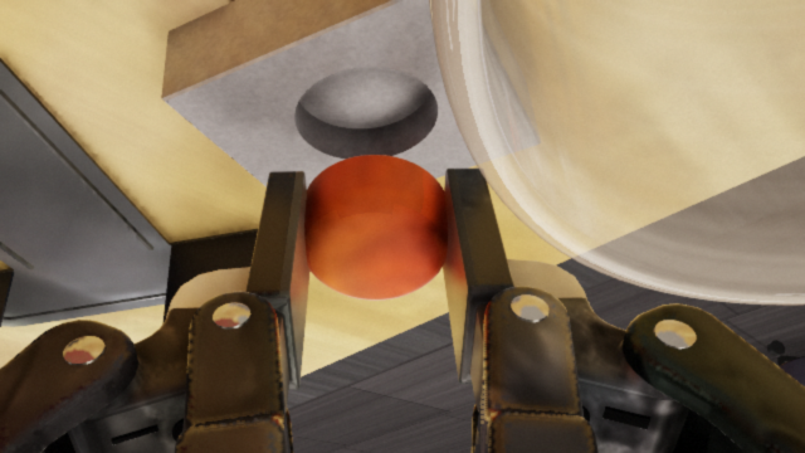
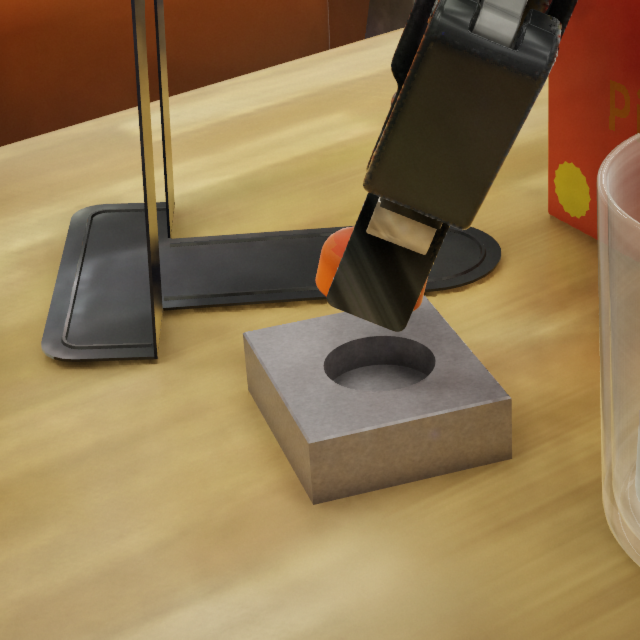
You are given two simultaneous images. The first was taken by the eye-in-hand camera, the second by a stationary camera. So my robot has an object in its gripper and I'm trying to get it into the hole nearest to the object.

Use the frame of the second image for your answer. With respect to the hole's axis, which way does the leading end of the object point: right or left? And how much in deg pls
Left, 14°
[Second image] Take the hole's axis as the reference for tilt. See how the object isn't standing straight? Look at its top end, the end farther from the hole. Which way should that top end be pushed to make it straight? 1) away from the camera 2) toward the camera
2
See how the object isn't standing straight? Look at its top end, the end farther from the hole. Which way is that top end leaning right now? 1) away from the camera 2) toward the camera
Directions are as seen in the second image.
1
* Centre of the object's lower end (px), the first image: (375, 208)
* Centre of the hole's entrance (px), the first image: (367, 117)
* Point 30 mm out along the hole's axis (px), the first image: (377, 236)
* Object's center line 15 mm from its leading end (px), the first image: (374, 263)
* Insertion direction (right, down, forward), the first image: [-0.09, -0.86, 0.51]
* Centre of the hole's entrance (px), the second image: (379, 362)
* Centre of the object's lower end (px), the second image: (368, 292)
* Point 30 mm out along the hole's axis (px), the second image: (374, 266)
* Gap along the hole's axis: 22 mm
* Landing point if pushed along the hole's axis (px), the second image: (372, 363)
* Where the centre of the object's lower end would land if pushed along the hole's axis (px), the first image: (368, 123)
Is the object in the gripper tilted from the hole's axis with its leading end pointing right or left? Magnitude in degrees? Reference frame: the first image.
Right, 4°
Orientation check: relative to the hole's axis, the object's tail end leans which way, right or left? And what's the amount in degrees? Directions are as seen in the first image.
Left, 4°
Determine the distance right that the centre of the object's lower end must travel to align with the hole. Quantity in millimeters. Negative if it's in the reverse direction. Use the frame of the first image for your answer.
0
